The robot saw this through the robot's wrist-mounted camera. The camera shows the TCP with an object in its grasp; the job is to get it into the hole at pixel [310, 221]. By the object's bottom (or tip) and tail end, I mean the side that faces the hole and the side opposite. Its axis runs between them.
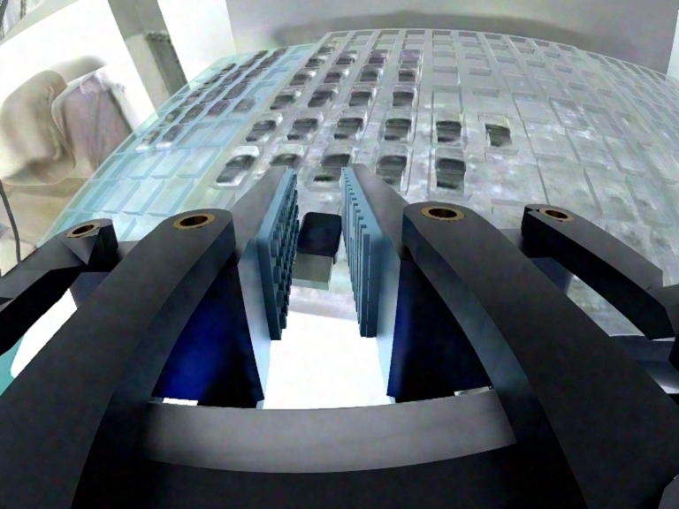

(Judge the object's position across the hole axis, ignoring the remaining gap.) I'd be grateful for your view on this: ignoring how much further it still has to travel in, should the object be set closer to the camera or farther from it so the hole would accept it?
farther
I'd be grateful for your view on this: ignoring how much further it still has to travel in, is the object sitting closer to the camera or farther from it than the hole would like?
closer
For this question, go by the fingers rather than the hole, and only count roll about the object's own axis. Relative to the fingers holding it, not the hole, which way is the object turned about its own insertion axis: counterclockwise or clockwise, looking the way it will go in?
Clockwise
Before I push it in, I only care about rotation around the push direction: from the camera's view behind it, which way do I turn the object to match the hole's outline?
Clockwise
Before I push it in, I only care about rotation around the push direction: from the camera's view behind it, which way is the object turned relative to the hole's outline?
Counterclockwise
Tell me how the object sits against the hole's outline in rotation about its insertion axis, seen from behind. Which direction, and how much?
Counterclockwise, 5 degrees
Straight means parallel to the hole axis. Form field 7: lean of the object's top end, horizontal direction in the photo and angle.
Right, 9°
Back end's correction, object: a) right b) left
b
